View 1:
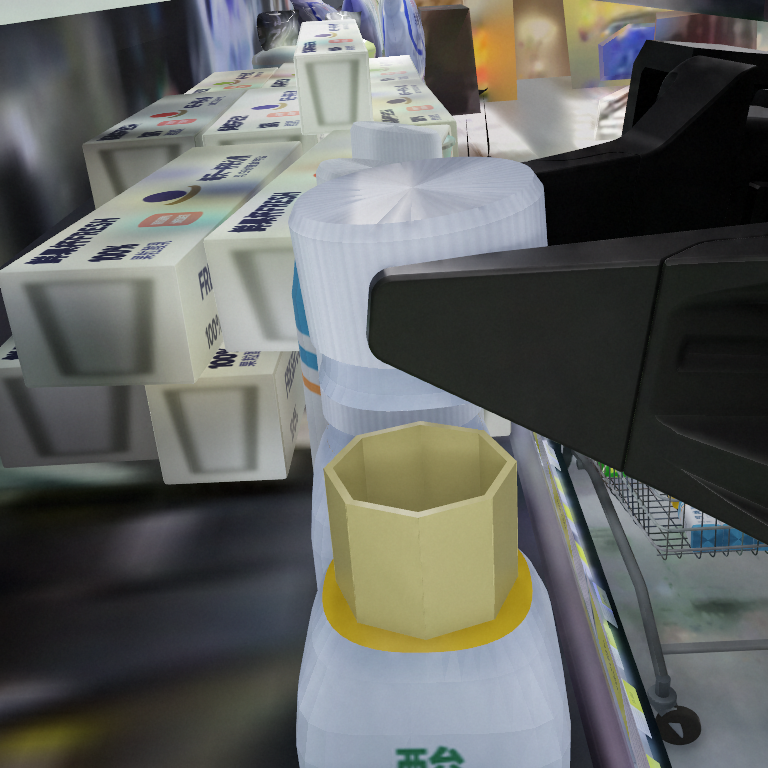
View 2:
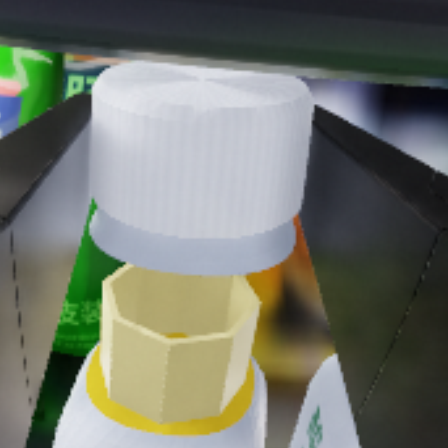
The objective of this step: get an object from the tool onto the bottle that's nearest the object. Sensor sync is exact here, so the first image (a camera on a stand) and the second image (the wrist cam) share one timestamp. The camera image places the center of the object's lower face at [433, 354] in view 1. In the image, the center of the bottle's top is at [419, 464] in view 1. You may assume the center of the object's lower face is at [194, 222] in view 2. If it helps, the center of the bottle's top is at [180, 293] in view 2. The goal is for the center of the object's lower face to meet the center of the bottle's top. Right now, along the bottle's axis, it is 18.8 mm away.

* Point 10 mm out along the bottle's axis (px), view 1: [415, 409]
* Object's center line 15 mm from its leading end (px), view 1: [422, 262]
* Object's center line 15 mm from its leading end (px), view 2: [200, 144]
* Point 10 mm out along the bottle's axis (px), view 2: [185, 252]
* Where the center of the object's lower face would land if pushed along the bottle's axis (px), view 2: [185, 304]
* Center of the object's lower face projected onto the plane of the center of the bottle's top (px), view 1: [439, 460]

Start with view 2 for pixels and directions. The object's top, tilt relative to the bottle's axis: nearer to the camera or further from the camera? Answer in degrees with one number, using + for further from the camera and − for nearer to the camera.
4

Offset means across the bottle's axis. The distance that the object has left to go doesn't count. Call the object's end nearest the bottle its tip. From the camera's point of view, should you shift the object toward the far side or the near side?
The far side

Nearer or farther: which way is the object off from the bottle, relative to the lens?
Nearer

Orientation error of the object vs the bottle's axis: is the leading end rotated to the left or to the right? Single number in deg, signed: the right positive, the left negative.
1

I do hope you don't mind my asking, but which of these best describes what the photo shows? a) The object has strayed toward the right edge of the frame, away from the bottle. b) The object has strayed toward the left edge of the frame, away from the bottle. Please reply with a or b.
a

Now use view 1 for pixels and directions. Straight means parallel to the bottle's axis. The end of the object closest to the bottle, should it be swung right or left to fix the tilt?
It should be swung left.

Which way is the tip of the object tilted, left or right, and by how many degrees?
Right, 4 degrees

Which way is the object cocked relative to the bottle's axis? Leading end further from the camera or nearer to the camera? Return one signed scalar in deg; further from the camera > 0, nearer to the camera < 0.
1
